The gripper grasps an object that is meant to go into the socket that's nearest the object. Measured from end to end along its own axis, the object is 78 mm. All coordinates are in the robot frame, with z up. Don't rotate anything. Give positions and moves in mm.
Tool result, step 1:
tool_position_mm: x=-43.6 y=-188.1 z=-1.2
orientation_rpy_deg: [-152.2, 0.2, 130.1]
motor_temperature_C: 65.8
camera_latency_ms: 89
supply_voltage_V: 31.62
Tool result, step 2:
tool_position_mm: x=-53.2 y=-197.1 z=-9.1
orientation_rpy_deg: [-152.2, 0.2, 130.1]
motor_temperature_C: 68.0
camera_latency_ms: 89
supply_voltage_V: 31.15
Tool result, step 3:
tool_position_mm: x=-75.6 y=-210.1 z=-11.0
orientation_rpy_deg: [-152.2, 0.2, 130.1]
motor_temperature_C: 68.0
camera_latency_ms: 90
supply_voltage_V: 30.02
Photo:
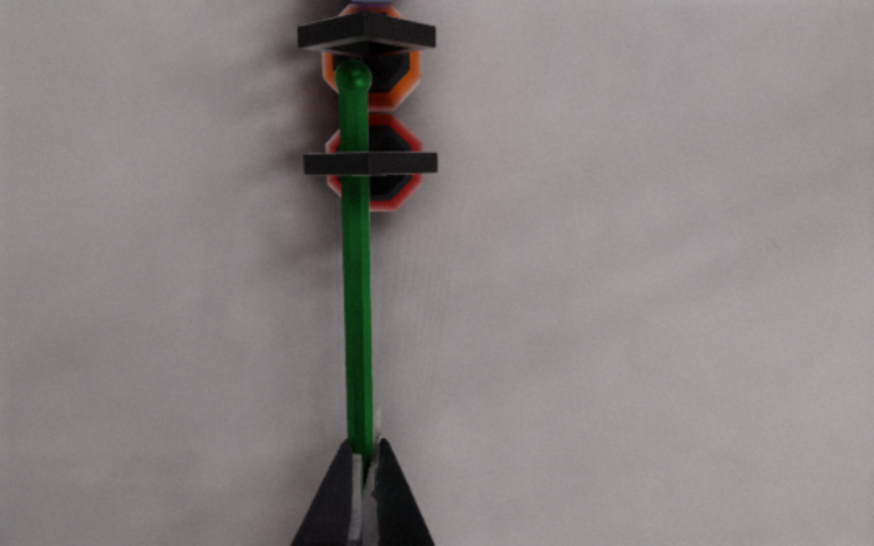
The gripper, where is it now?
x=-75.6 y=-210.1 z=-11.0
